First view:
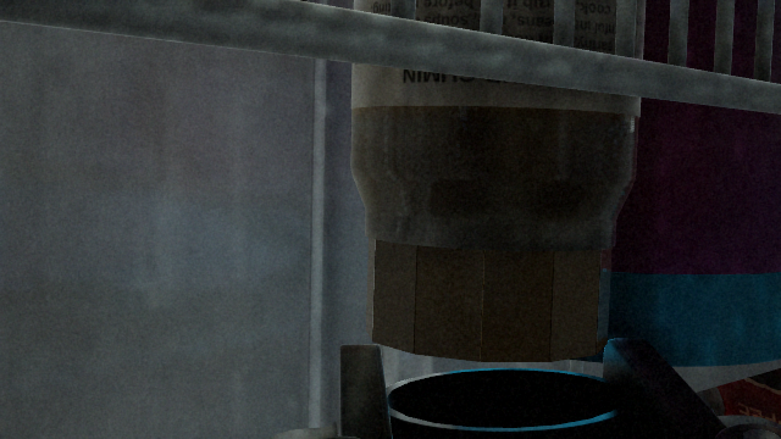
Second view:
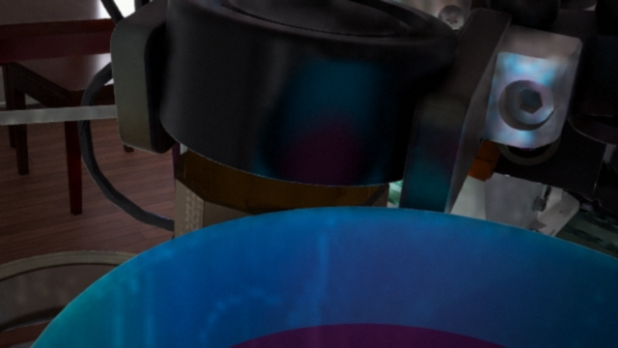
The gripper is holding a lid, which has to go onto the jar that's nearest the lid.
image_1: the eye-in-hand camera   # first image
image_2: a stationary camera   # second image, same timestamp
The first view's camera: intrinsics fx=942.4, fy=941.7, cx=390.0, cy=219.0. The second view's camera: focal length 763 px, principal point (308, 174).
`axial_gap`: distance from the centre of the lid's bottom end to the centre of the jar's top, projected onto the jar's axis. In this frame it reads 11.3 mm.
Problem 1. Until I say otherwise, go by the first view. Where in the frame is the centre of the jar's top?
(485, 337)
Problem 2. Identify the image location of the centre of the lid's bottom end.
(503, 395)
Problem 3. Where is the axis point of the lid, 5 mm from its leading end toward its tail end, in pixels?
(504, 424)
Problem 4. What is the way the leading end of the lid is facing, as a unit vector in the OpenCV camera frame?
[-0.04, -1.00, -0.06]
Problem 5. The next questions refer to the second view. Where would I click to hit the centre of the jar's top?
(283, 169)
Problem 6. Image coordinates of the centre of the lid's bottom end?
(297, 127)
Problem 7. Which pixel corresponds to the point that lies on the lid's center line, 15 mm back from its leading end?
(312, 36)
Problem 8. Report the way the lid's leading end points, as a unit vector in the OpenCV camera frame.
[-0.16, 0.91, 0.40]
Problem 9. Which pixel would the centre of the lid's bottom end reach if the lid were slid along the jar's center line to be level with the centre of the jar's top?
(292, 191)
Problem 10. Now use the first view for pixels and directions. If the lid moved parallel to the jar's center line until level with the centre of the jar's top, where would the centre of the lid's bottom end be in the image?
(506, 328)
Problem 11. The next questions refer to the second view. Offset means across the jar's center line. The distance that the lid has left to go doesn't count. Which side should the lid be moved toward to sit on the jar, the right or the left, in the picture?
left
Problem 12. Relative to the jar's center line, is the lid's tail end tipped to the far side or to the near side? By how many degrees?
0°
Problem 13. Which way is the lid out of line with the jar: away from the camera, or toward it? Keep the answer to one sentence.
It is out of line toward the camera.
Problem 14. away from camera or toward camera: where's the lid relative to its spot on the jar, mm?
toward camera, 8.9 mm
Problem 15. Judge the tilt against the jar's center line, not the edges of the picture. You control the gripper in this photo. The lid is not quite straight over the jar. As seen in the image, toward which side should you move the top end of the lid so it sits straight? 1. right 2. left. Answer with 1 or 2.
2
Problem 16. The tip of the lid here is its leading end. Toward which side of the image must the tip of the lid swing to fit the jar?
Right
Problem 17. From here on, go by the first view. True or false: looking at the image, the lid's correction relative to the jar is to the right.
False
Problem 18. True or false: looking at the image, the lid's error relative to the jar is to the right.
True
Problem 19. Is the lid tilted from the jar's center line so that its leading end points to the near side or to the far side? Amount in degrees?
Far side, 1°
